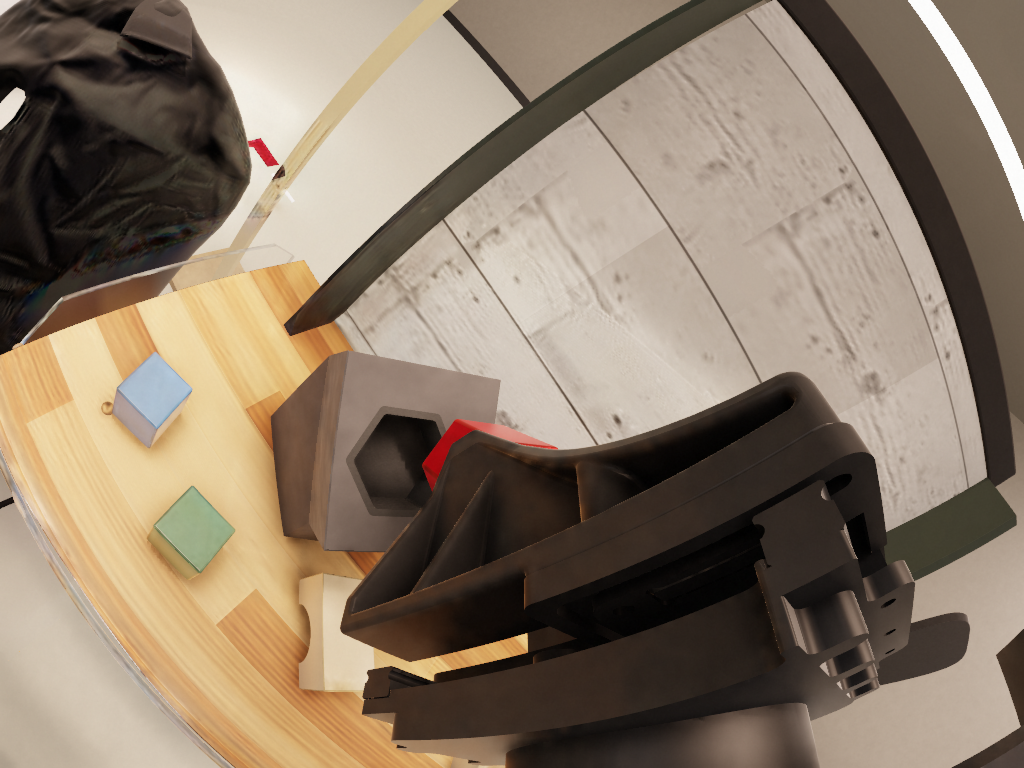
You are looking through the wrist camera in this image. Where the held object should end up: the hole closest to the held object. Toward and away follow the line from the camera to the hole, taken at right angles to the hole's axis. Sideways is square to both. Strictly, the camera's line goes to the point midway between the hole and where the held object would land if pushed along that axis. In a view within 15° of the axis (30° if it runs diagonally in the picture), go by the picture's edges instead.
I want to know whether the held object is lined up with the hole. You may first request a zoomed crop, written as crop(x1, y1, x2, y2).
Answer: crop(260, 340, 580, 660)
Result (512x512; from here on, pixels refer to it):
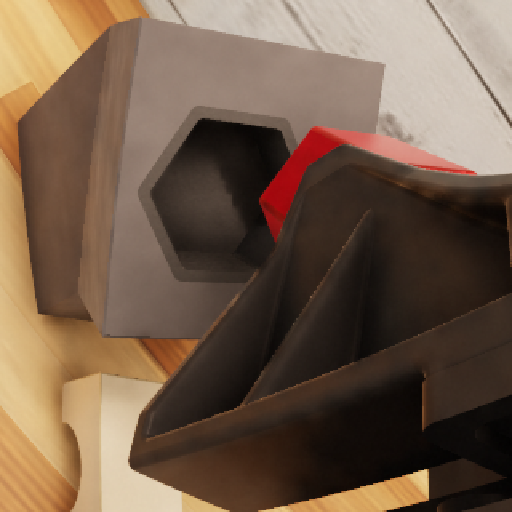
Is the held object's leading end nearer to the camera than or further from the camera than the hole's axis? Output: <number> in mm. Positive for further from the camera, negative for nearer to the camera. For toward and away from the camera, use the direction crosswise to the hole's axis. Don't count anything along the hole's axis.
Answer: 16.8
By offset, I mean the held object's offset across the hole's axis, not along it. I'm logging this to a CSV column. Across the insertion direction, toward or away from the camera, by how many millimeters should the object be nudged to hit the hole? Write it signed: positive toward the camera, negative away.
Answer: 16.8
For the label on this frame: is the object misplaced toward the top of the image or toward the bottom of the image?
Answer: Top
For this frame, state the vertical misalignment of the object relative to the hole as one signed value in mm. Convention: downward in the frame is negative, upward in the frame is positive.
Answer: +8.7 mm
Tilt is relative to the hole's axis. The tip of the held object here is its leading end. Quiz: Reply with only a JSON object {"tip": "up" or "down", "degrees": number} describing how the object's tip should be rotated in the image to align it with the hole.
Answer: {"tip": "down", "degrees": 8}
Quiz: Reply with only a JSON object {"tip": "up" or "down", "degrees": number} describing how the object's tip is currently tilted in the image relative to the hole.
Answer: {"tip": "up", "degrees": 8}
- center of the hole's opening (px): [232, 198]
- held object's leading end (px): [338, 203]
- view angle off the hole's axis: 22°
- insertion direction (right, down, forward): [-0.55, 0.00, 0.84]
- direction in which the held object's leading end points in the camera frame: [-0.47, -0.11, 0.87]
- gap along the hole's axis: 25.1 mm
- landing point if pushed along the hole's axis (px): [296, 189]
